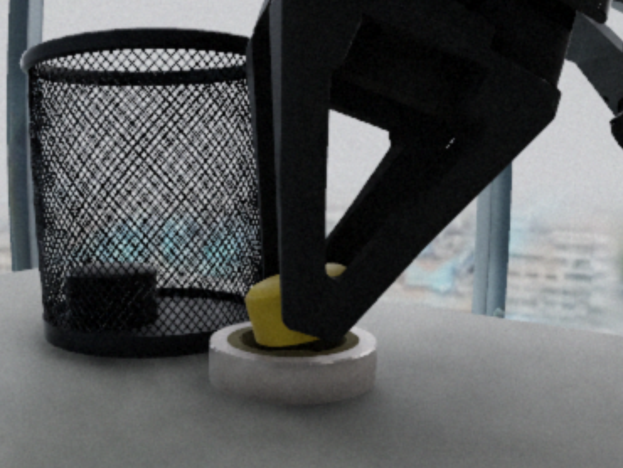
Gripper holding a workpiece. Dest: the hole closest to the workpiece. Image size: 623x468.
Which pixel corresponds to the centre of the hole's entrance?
(293, 338)

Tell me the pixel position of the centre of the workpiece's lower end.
(308, 325)

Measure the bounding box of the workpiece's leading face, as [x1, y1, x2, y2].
[255, 306, 362, 346]

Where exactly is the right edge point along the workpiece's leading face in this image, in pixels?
(362, 312)

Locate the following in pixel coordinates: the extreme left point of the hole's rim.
(239, 337)

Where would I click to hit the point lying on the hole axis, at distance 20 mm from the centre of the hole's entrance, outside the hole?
(293, 267)

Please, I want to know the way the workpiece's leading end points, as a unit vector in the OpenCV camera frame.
[0.25, 0.94, 0.23]

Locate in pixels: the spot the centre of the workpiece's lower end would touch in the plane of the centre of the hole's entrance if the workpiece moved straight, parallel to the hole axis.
(308, 348)

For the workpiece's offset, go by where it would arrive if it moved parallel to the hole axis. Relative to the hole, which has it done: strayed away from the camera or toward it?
toward

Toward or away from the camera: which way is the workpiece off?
Toward the camera

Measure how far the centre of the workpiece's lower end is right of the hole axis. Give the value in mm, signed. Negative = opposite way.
4.2

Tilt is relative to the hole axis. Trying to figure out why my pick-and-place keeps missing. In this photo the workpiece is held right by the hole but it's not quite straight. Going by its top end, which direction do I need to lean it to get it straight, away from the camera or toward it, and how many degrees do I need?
Away from the camera, 2°

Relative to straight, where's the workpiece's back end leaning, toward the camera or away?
It's leaning toward the camera.

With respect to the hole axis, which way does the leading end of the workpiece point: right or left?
right

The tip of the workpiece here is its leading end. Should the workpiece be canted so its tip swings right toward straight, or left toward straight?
Left

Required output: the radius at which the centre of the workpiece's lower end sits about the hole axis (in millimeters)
11.2
